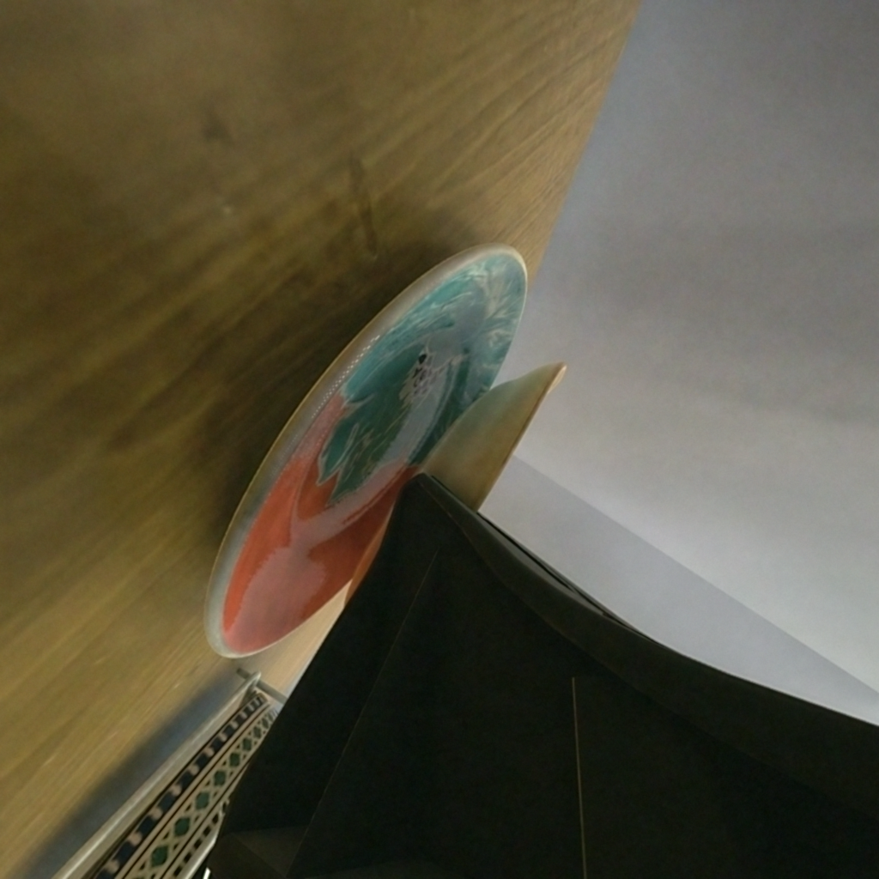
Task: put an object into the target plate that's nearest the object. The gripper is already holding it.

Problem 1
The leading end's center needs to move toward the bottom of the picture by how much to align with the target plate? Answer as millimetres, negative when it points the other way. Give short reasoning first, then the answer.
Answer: Leading end at (428, 486), target plate at (416, 458)
Gap along the axis ≈ 11.2 mm
Pushed straight in, it lands at (414, 476)
Its miss has a component of 15.4 px toward the bottom of the picture
Scale that way ≈ 1.67 px/mm
Offset = 15.4 / 1.67 = 9.2 mm
Final answer: -9.2
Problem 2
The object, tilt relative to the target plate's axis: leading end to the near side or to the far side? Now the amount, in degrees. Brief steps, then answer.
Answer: If it were straight, the object would be seen about 82° from end-on
It's seen about 83° from end-on
Its back end leans 83 - 82 = 1° to the far side, so its leading end points to the near side
Final answer: near side, 1°
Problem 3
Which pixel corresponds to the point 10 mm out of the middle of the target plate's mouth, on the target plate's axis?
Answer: (431, 468)
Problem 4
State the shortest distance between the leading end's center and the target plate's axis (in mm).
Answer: 26.6 mm
